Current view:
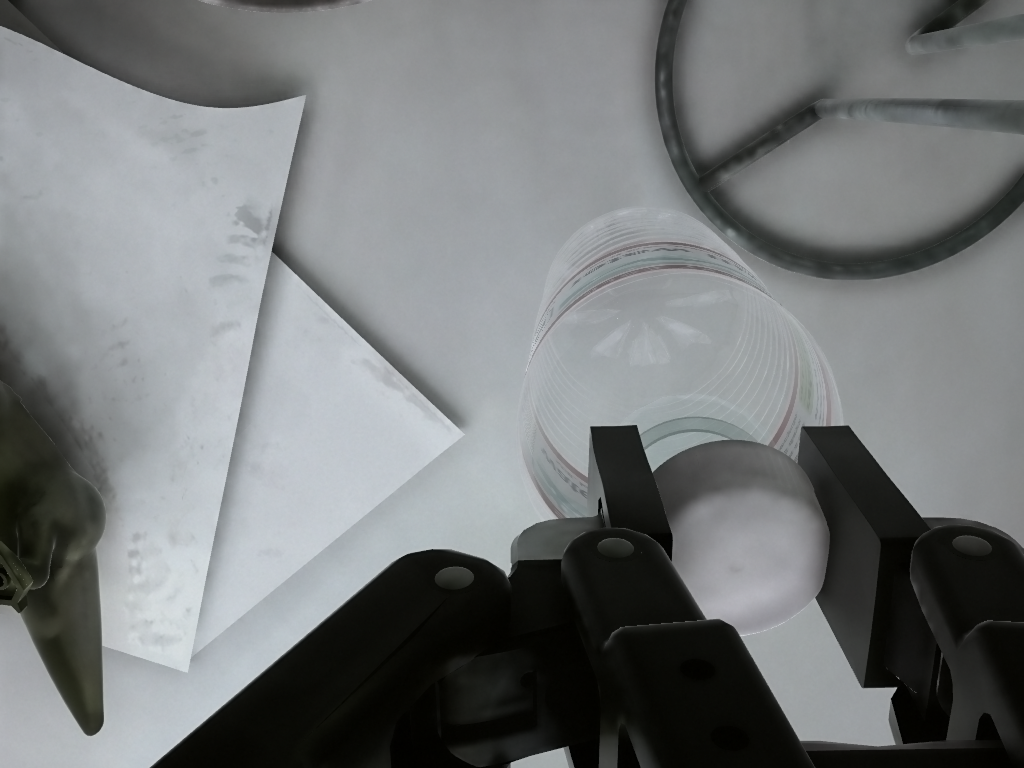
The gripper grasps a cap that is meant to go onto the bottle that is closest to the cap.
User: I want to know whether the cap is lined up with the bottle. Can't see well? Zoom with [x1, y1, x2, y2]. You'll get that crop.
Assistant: [550, 320, 920, 690]
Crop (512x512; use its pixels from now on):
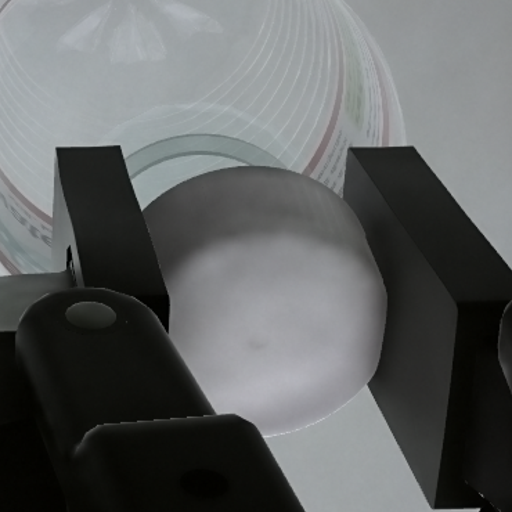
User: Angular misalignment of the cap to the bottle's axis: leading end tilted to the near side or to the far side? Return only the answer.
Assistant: near side
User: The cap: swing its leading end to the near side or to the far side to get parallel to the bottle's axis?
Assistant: far side
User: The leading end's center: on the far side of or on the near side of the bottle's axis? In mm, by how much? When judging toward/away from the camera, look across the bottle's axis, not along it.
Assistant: near side, 2.1 mm
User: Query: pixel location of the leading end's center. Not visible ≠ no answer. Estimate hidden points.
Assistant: (239, 276)
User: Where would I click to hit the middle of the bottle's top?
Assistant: (199, 252)
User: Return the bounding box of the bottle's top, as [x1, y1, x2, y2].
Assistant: [78, 137, 320, 363]
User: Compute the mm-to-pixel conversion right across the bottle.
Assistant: 8.7
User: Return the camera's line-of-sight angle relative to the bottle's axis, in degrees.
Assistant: 21.9°
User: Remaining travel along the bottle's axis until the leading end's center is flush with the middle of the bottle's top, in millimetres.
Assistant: 14.5 mm
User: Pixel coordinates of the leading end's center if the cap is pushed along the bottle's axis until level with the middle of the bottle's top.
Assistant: (224, 228)
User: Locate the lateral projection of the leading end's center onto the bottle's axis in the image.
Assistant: (212, 302)
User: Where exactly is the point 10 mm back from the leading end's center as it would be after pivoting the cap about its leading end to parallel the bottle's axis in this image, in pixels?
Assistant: (252, 314)
